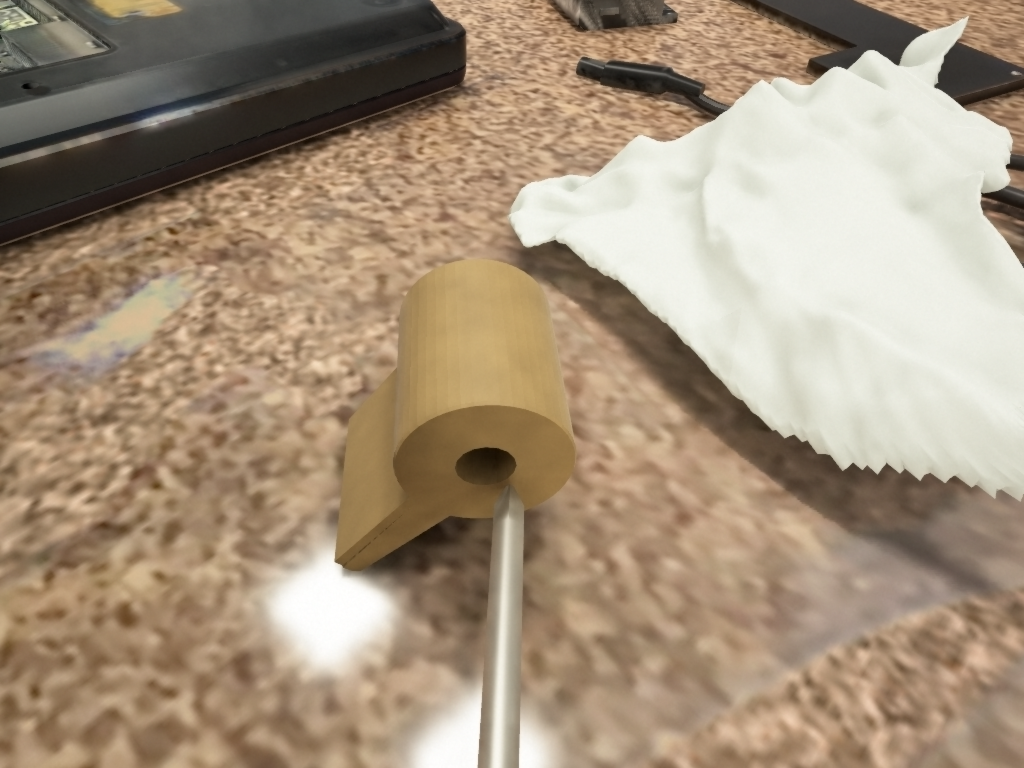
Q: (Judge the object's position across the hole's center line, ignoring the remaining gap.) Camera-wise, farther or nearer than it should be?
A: Farther
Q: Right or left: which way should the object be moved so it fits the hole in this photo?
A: left
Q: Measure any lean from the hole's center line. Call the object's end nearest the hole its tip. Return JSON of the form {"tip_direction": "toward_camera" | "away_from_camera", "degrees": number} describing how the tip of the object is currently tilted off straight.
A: {"tip_direction": "away_from_camera", "degrees": 9}
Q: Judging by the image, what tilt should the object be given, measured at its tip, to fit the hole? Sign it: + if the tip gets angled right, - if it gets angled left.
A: -6°
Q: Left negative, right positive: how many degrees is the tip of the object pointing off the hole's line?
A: 6°
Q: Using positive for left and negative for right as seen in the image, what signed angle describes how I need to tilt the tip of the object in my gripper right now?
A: 6°
